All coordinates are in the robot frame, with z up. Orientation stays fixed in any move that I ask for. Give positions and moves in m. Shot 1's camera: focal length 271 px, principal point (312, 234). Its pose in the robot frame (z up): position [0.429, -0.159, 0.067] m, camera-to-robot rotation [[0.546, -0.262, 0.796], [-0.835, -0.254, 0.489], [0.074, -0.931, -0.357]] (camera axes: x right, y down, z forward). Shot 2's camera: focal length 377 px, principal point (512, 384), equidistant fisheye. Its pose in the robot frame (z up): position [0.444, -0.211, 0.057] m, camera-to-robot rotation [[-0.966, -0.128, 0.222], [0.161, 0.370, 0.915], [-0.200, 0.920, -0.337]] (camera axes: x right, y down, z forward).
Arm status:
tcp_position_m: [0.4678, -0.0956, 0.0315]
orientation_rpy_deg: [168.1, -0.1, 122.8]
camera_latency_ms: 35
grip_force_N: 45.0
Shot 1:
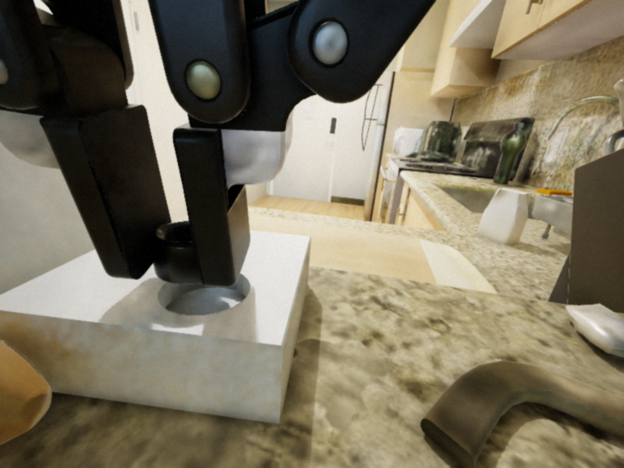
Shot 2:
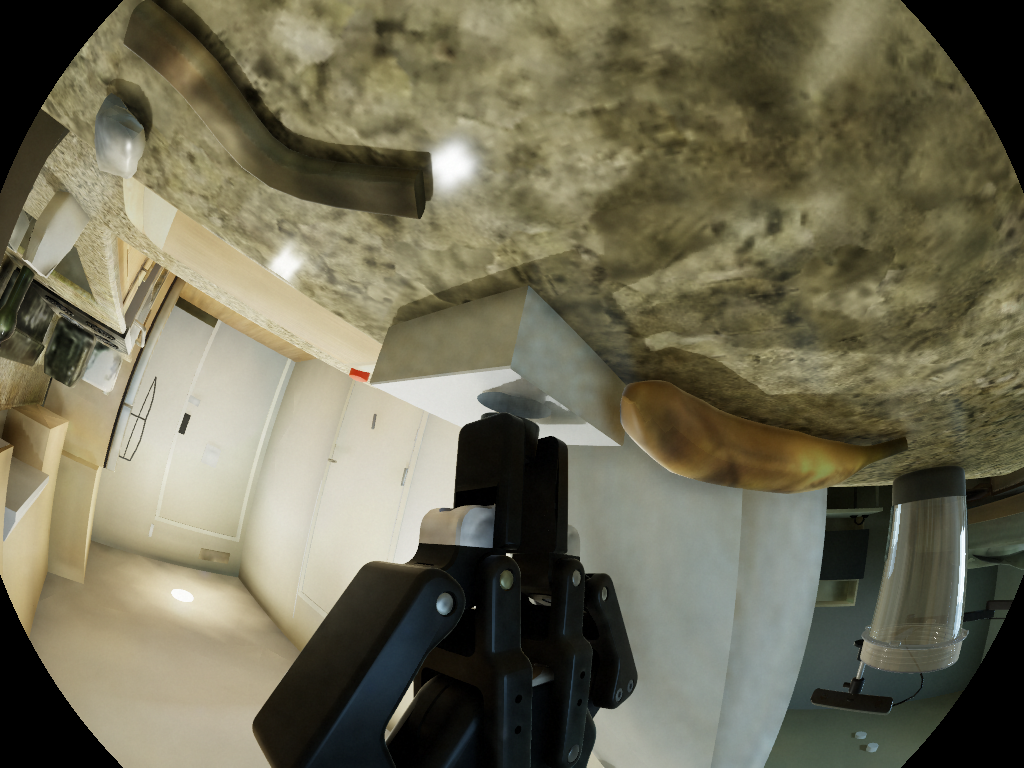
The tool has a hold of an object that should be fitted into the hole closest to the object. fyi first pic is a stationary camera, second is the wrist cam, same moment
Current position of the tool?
[0.4678, -0.0956, 0.0315]
